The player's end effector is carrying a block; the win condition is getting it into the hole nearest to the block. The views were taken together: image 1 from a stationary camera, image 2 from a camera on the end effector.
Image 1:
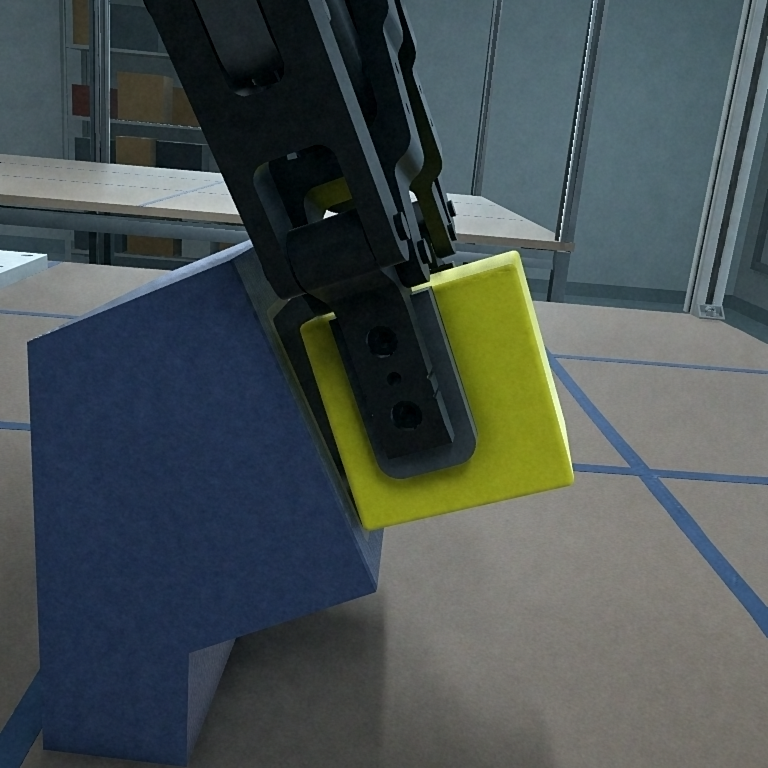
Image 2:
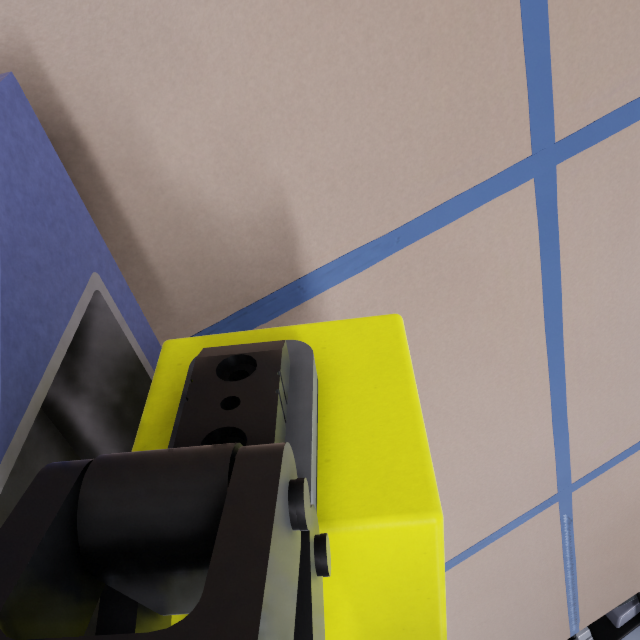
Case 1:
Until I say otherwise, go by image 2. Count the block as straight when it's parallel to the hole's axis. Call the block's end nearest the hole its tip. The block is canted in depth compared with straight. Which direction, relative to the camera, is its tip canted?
Toward the camera
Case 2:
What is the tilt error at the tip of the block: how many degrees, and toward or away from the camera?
7° toward the camera
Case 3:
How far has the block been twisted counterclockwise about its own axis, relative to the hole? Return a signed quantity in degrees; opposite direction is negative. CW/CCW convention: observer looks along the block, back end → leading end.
-6
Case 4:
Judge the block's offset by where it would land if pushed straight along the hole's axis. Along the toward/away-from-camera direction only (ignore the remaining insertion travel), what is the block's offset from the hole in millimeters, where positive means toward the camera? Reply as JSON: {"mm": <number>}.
{"mm": -9.9}
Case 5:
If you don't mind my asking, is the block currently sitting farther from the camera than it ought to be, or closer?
farther
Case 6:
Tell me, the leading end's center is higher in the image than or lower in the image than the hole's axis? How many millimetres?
lower, 4.3 mm
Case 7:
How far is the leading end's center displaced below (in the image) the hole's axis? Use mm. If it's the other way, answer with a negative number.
4.3
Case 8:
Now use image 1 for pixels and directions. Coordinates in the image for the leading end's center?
[353, 405]
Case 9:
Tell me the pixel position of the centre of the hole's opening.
[332, 395]
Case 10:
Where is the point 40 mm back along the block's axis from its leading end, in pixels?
[507, 365]
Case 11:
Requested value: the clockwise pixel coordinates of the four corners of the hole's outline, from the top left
[306, 281], [377, 450], [364, 531], [272, 319]
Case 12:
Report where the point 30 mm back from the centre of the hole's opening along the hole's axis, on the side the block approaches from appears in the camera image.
[438, 356]
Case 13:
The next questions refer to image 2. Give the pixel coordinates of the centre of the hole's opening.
[118, 495]
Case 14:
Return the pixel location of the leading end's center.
[172, 513]
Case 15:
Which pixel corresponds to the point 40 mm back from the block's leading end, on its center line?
[376, 493]
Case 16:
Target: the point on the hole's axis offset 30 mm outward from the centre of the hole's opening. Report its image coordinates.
[275, 479]
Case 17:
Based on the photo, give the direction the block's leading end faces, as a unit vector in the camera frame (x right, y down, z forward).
[-0.99, 0.12, 0.06]
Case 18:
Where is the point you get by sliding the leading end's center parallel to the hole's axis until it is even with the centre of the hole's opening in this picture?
[144, 516]
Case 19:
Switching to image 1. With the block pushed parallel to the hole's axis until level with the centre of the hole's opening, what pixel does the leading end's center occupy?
[331, 413]
